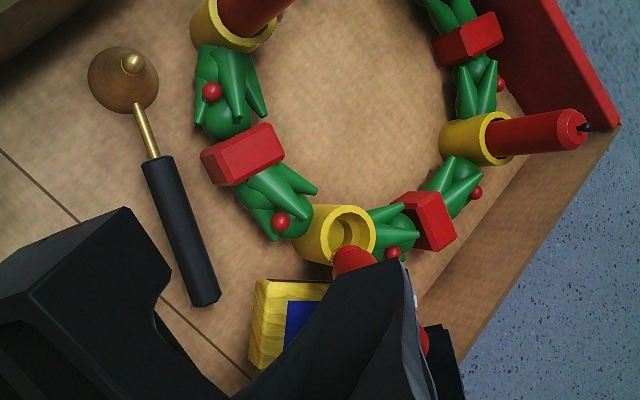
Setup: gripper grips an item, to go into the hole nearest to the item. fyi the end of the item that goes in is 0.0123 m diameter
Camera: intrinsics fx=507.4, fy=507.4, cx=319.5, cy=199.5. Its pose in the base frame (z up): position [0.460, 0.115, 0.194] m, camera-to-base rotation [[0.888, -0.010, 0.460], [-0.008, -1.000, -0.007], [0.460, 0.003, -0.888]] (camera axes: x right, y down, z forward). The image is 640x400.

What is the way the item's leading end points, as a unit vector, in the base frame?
[0.29, 0.28, -0.92]

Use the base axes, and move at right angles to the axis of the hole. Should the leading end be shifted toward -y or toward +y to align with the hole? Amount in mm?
7.4 mm +y

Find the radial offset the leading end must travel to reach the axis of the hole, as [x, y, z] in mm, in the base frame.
[3.2, 7.4, 0.0]

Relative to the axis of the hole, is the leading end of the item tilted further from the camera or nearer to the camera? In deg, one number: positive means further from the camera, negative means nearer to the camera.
+14

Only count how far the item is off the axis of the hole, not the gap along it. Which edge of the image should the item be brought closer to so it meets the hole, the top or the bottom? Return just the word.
top

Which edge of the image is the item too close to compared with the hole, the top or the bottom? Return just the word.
bottom

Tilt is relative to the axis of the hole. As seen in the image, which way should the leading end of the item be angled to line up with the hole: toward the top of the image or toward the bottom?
bottom

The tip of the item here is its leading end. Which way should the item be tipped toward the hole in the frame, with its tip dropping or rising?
dropping

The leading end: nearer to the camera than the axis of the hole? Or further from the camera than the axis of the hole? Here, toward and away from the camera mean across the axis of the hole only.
nearer

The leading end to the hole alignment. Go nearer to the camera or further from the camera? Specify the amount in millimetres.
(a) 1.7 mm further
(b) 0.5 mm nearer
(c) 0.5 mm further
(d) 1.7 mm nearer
a

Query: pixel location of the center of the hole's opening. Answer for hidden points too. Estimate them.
(349, 237)

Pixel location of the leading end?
(348, 258)

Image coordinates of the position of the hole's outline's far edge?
(369, 240)

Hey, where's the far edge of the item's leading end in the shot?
(363, 262)

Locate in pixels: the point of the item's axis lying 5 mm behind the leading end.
(351, 264)

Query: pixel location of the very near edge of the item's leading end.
(333, 254)

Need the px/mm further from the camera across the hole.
2.3

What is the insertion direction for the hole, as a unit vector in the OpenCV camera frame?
[-0.46, 0.00, 0.89]

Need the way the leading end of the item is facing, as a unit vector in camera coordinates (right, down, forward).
[-0.17, -0.29, 0.94]
